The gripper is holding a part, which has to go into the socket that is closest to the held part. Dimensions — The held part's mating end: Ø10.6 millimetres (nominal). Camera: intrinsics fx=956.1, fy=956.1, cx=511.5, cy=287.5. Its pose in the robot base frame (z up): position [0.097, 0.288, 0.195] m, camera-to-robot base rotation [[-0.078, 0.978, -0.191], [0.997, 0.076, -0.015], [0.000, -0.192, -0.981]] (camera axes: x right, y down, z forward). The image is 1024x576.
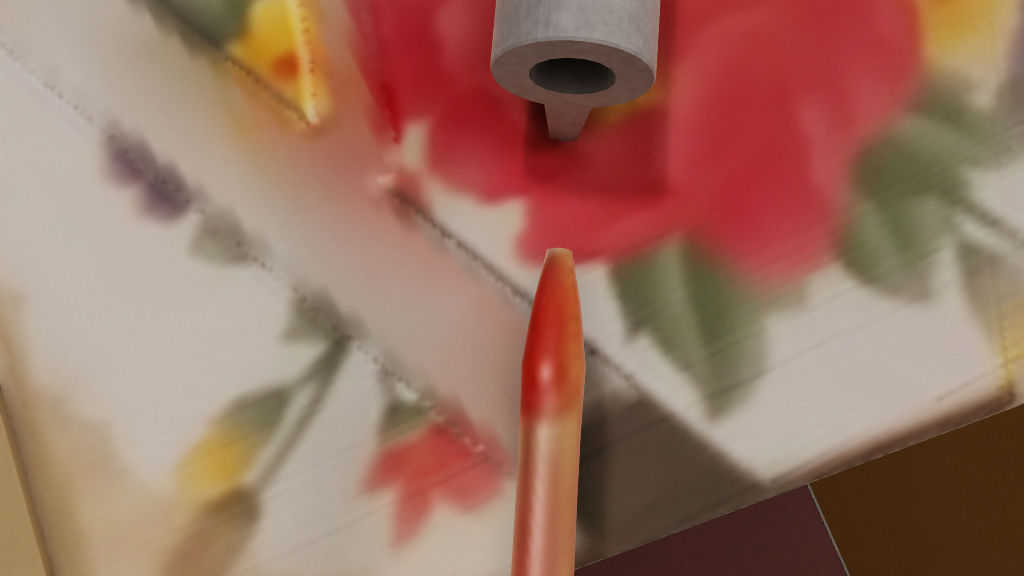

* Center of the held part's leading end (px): (559, 251)
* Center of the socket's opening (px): (572, 76)
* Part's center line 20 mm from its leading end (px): (553, 367)
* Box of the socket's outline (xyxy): [528, 57, 616, 94]
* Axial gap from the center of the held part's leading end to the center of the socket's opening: 32.8 mm
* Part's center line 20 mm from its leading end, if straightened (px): (550, 368)
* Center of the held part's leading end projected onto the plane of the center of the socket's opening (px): (573, 70)

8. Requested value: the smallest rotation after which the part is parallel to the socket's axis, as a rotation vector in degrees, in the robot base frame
[0, 3, -1]

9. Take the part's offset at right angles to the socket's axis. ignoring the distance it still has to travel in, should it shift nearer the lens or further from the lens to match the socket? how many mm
further from the lens, 2.7 mm

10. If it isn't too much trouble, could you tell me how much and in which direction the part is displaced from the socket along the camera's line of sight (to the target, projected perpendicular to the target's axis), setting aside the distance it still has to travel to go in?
2.7 mm toward the camera

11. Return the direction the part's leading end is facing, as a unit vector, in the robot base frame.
[-1.00, -0.02, -0.04]

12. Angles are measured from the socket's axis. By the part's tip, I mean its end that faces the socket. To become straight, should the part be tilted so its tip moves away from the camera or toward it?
It should be tilted so its tip moves toward the camera.

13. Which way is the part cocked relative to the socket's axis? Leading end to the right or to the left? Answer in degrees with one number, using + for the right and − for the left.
-1

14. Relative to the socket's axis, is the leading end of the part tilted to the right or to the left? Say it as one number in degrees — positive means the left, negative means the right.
1
